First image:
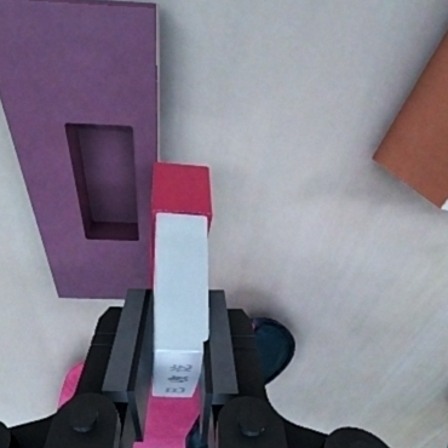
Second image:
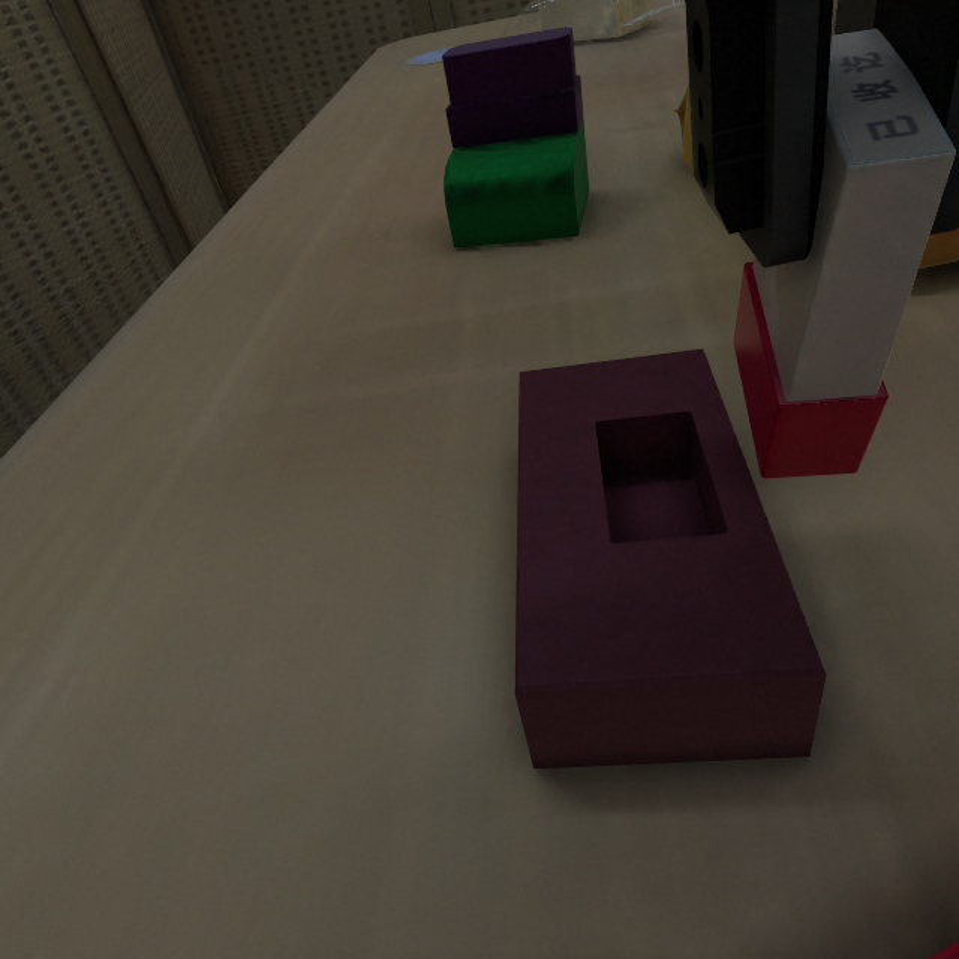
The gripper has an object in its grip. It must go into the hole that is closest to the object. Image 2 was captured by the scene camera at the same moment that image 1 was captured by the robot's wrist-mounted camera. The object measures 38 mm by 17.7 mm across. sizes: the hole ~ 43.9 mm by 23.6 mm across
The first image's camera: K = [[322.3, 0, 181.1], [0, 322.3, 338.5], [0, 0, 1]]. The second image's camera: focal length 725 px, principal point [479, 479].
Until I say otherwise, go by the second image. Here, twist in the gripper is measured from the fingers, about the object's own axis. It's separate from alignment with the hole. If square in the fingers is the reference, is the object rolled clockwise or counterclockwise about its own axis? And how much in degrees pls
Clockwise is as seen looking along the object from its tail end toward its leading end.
Clockwise, 6°

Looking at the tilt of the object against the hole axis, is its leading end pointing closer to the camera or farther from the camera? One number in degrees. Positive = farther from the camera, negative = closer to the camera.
+15

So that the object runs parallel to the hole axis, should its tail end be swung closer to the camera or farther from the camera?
Farther

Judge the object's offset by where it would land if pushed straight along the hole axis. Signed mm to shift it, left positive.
27.5 mm

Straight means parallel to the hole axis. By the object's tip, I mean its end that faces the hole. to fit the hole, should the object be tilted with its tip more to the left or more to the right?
right

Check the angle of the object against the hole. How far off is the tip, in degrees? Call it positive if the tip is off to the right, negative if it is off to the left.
-3°

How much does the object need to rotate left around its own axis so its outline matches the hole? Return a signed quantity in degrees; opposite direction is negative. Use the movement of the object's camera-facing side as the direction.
-3

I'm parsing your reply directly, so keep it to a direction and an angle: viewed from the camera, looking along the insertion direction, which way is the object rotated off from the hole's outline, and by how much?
clockwise 3°
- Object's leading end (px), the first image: [177, 212]
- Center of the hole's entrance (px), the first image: [106, 189]
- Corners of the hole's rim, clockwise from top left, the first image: [63, 122], [132, 125], [139, 241], [85, 239]
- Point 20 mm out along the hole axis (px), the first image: [97, 211]
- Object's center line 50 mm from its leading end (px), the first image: [176, 330]
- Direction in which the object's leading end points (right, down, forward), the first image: [0.00, -0.88, 0.48]
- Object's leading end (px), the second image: [790, 401]
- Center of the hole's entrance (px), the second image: [654, 471]
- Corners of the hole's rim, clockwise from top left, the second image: [595, 421], [690, 410], [728, 533], [610, 543]
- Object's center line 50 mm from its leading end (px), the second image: [844, 187]
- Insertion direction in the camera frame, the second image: [0.18, 0.76, 0.62]
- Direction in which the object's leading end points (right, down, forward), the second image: [0.18, 0.56, 0.81]
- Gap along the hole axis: 0.0158 m
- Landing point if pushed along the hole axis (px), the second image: [783, 461]
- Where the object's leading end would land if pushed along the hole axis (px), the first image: [176, 195]

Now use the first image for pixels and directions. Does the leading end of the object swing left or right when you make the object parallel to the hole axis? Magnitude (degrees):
Right, 3°

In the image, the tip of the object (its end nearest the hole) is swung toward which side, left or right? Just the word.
left

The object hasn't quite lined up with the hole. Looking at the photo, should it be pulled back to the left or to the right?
It should be pulled back to the left.

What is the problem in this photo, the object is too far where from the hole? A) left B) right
B
